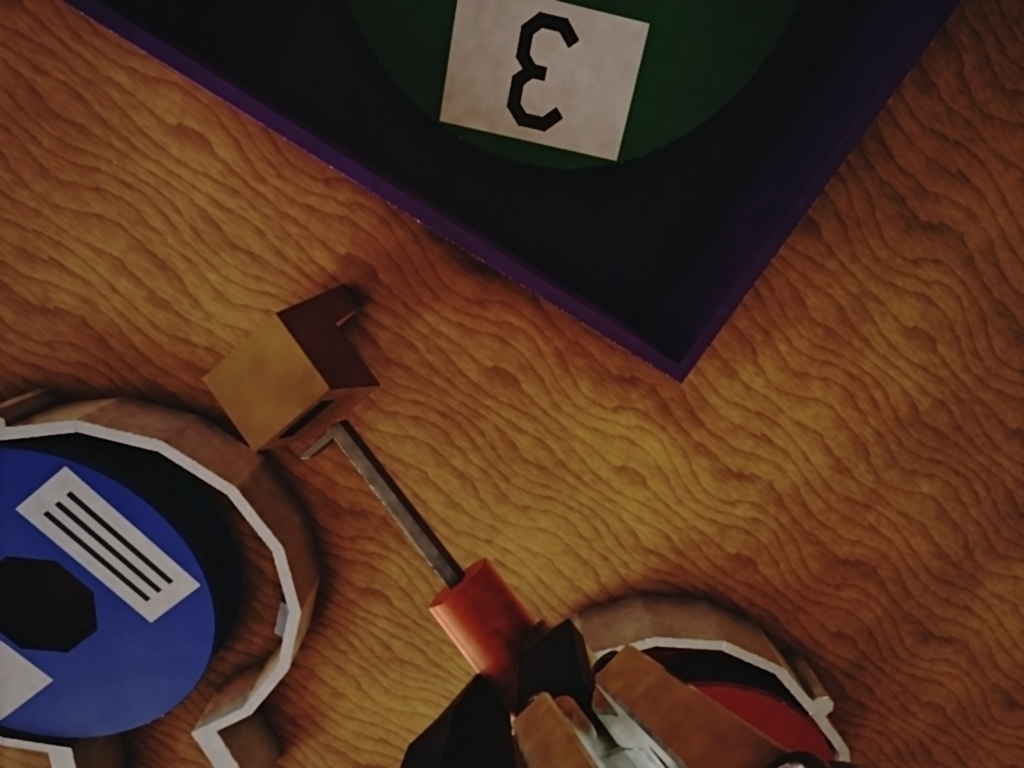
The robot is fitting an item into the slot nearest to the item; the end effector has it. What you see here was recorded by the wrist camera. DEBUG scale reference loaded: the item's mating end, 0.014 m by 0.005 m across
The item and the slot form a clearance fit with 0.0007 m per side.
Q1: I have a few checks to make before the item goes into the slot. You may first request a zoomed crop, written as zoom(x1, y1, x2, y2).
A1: zoom(180, 350, 440, 610)
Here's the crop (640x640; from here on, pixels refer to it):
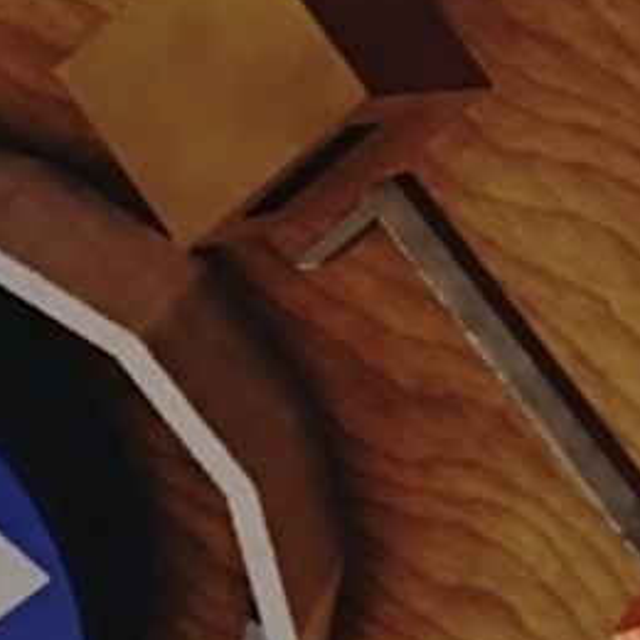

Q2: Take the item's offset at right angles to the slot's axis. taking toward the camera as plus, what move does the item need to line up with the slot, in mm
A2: +3 mm

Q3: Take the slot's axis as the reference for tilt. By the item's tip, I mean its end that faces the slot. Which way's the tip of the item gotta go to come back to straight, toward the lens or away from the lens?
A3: Away

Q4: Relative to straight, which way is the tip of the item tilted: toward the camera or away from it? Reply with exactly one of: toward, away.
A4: toward

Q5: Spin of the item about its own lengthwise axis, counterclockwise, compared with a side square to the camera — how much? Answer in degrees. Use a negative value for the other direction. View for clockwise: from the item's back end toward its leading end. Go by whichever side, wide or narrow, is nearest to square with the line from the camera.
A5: 24.1

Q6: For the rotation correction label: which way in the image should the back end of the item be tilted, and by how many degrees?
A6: Left, 1.6°

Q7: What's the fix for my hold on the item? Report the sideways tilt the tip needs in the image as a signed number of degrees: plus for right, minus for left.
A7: 1.6°
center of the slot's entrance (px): (311, 170)
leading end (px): (351, 213)
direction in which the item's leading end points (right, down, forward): [-0.62, -0.78, 0.05]
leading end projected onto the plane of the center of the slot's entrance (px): (321, 171)
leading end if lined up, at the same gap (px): (341, 212)
